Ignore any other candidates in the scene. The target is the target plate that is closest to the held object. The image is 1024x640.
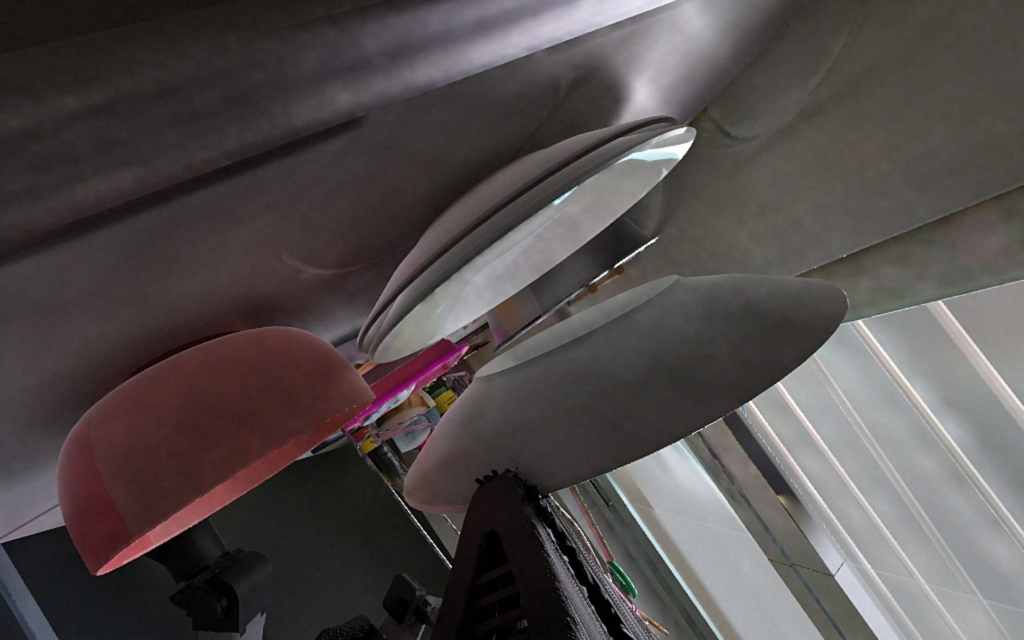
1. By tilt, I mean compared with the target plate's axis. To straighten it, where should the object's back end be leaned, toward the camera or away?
It should be leaned toward the camera.
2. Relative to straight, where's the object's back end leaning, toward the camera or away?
It's leaning away from the camera.
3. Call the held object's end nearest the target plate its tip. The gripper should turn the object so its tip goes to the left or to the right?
So the tip goes to the left.
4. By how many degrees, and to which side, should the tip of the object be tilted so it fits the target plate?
8° to the left
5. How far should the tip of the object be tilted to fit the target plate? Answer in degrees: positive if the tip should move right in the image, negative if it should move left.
-8°
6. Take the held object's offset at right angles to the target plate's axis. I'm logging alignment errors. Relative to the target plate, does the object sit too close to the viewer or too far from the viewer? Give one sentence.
It sits too close to the viewer.
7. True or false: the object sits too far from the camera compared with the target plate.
False
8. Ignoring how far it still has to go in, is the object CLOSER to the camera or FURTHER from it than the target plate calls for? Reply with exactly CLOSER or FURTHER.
CLOSER
